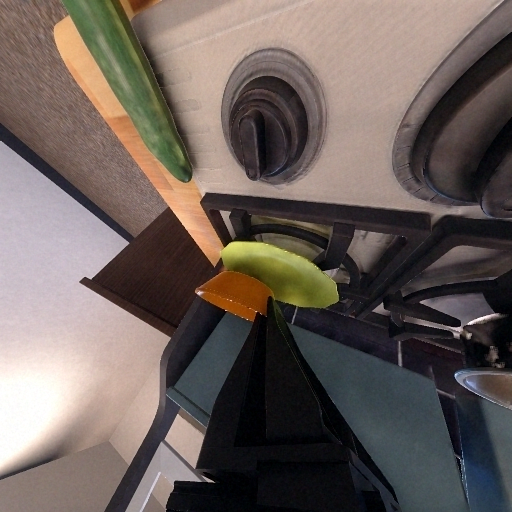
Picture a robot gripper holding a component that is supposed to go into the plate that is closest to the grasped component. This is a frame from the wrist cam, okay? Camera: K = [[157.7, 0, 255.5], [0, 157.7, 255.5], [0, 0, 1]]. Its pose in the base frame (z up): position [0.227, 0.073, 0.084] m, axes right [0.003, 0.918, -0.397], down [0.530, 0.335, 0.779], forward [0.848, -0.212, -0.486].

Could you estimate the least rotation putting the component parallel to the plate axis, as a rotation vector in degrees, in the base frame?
[3, -3, 0]
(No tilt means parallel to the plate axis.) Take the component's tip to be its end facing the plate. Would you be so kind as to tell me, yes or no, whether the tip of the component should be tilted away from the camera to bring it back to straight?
Yes
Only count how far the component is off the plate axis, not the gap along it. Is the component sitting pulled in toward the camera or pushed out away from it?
Pushed out away from the camera, 21.3 mm.
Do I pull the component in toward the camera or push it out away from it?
Pull it in toward the camera, 21.3 mm.
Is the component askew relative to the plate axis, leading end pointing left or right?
left
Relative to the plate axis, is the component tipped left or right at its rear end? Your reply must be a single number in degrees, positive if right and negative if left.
4
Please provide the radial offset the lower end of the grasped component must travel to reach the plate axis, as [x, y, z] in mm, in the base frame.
[-18.1, 23.7, 0.0]
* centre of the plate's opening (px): [273, 281]
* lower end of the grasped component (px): [247, 283]
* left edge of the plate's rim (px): [231, 262]
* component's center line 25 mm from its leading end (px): [236, 308]
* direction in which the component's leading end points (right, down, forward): [0.34, -0.82, 0.45]
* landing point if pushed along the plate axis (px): [249, 279]
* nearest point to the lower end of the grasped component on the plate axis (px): [271, 286]
